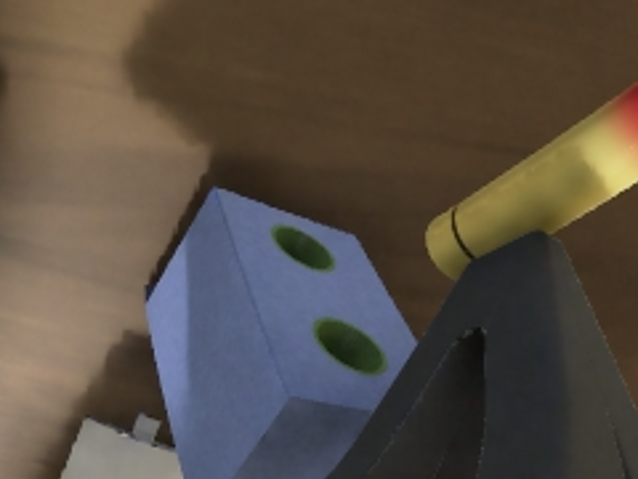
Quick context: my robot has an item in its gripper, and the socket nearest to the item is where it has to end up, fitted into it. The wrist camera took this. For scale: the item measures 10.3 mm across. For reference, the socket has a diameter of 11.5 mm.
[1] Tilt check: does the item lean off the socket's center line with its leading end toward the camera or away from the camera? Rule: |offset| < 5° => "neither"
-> Away
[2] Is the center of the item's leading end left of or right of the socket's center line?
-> Right
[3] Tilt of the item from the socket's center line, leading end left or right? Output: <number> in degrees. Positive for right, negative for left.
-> -18
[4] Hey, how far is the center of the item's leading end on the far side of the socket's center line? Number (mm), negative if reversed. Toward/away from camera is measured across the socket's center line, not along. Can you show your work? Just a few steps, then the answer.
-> Leading end at [447, 253], socket at [350, 346]
Gap along the axis ≈ 22.0 mm
Pushed straight in, it lands at [370, 361]
Its miss has a component of 1.6 px toward the camera
Scale that way ≈ 3.06 px/mm
Offset = 1.6 / 3.06 = 0.5 mm
Answer: -0.5
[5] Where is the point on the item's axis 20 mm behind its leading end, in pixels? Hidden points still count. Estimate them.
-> [549, 189]
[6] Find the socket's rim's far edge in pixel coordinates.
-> [360, 332]
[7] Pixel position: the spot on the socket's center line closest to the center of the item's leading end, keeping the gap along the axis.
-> [426, 237]
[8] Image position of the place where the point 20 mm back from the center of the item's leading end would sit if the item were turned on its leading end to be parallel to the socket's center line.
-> [523, 140]
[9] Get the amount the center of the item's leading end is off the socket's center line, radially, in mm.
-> 3.9
